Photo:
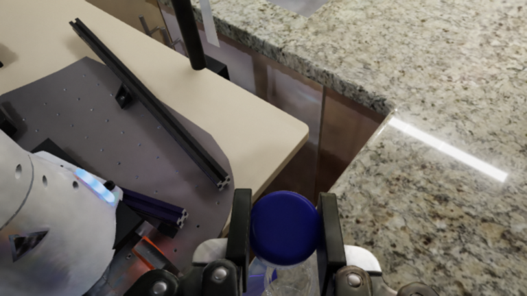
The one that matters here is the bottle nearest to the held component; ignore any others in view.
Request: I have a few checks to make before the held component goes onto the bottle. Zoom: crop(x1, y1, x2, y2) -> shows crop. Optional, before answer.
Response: crop(190, 136, 350, 296)
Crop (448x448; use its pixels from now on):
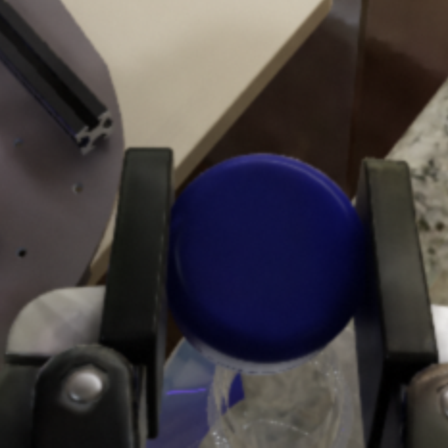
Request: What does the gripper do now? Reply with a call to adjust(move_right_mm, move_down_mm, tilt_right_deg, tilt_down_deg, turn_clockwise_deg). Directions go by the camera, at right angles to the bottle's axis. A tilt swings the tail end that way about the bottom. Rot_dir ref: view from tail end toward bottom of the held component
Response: adjust(2.4, 6.5, -5, -9, 0)
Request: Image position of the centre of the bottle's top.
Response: (278, 383)
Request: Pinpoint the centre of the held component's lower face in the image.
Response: (257, 278)
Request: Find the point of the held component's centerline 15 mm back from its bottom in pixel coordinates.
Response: (262, 259)
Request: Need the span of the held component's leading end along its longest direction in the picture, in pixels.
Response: 188
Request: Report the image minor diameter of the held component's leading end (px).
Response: 182
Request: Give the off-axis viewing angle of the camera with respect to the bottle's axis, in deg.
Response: 14
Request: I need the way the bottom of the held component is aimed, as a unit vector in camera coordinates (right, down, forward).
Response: [0.00, 0.42, 0.91]
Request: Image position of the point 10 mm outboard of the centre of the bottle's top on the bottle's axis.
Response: (277, 369)
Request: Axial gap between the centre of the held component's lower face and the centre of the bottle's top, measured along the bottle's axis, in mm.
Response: Can't tell exactly from nearly end-on: about 31 to 51 mm. A look from the side would help.
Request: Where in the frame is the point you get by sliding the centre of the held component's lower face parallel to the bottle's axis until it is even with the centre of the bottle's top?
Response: (265, 349)
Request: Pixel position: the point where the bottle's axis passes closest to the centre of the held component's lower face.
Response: (273, 317)
